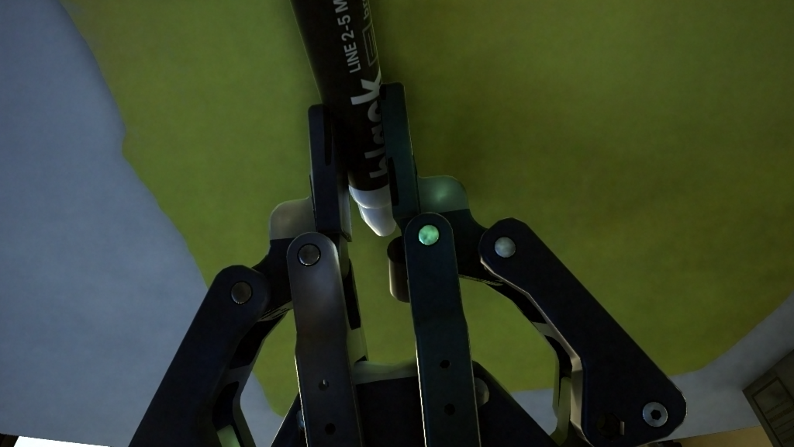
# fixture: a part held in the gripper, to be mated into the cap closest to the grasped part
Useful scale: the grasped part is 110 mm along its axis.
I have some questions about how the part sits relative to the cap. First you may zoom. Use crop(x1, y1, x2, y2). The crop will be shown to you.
crop(280, 110, 480, 310)
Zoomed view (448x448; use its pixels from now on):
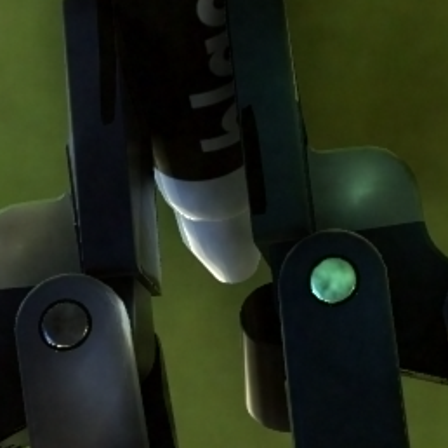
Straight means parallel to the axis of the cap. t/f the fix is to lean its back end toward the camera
false
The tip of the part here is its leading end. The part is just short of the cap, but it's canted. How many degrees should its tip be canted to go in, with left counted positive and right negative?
+2°
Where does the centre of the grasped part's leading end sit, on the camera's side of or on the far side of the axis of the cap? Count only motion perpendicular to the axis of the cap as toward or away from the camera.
Far side
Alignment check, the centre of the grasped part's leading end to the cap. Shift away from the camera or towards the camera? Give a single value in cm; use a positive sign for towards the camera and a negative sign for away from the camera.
0.23
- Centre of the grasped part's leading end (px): (234, 264)
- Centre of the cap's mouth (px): (281, 312)
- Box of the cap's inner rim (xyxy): [240, 281, 323, 345]
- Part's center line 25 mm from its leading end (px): (208, 157)
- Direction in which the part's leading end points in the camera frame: [0.13, 0.65, 0.75]
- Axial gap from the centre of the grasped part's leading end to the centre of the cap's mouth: 1.15 cm
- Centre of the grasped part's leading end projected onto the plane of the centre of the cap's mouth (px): (242, 309)
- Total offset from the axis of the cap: 0.71 cm
